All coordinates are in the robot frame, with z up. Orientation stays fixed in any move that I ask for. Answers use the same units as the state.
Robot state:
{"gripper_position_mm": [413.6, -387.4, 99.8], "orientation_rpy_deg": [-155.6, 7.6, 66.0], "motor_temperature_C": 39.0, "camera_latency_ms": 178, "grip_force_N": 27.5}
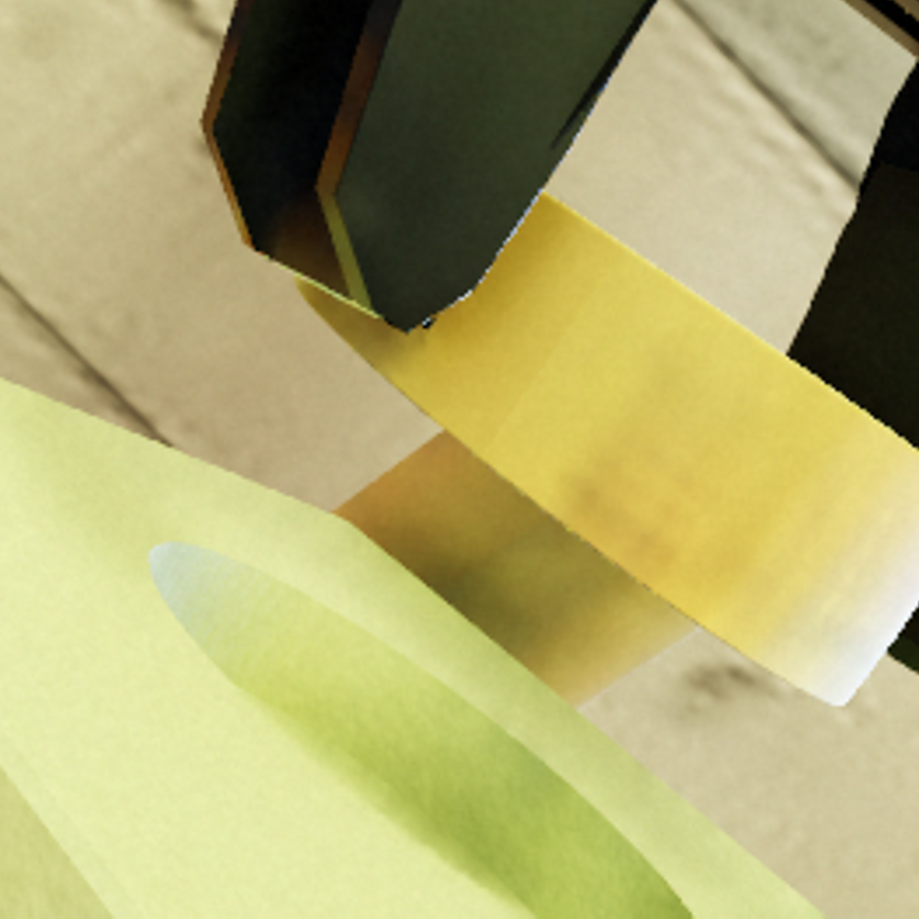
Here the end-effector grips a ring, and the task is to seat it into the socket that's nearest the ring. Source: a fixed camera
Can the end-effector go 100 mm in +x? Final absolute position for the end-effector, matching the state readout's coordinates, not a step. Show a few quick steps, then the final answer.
Now at [413.6, -387.4, 99.8]
Move by [100.0, 0.0, 0.0]
x: 413.6 + 100.0 = 513.6
y: -387.4 + 0.0 = -387.4
z: 99.8 + 0.0 = 99.8
Final answer: [513.6, -387.4, 99.8]
